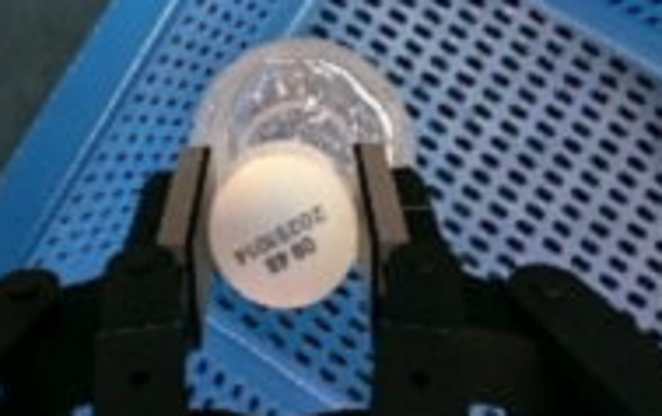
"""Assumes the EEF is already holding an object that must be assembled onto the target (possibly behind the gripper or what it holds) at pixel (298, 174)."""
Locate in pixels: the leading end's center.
[284, 215]

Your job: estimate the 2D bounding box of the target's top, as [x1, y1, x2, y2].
[241, 115, 355, 234]

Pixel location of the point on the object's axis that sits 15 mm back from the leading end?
[282, 230]

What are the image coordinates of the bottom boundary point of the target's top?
[299, 234]

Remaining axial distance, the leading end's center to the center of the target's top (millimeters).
Can't tell exactly from nearly end-on: about 0 to 11 mm. A look from the side would settle it.

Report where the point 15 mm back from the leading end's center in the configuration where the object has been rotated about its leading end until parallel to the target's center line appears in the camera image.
[281, 230]

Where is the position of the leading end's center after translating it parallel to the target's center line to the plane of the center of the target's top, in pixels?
[285, 209]

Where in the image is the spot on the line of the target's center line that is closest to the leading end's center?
[297, 178]

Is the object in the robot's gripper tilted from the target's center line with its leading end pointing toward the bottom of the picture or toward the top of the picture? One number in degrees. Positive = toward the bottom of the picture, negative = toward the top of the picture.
+0.1

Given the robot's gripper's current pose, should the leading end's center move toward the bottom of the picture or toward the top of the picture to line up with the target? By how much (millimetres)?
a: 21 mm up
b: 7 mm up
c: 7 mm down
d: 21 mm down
b
